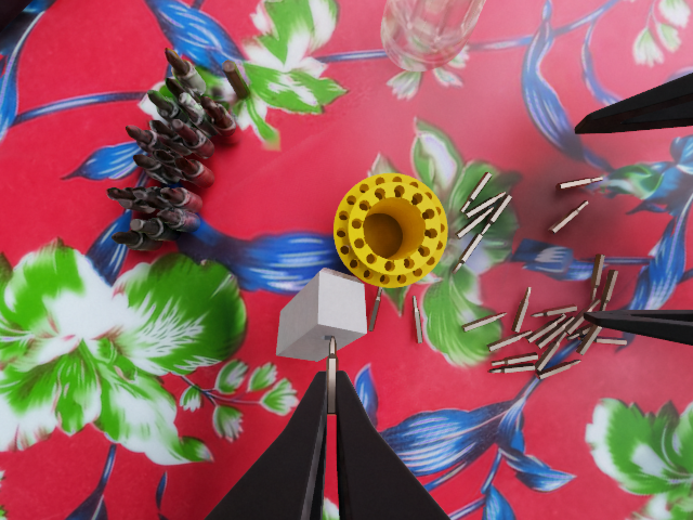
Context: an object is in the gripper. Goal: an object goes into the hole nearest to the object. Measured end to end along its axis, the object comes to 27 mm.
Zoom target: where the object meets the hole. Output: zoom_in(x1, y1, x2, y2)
zoom_in(290, 320, 400, 430)
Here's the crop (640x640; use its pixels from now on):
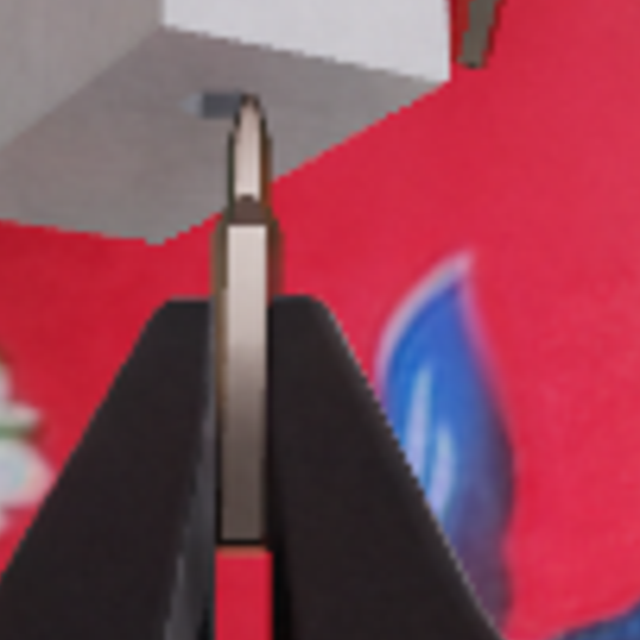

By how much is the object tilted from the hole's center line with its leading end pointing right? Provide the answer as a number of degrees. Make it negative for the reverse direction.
1

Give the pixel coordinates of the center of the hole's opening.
[220, 104]

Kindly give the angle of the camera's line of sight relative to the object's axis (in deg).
71 degrees

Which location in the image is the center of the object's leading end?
[249, 96]

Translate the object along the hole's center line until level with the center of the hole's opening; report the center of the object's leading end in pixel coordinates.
[249, 82]

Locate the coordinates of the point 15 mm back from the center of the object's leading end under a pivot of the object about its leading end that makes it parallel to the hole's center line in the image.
[249, 333]

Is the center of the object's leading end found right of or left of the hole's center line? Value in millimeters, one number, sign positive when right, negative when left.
2

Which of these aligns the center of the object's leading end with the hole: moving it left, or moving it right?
Left

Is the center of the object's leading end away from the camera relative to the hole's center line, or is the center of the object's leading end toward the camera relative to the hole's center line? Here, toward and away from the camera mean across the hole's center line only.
Toward

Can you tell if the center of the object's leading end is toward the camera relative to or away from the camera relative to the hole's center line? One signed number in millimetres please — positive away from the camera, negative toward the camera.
-4

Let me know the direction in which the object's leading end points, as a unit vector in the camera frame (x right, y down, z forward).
[-0.01, -0.84, 0.55]

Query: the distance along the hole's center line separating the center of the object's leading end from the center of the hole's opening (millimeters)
1 mm

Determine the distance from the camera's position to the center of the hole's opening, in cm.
12.5 cm
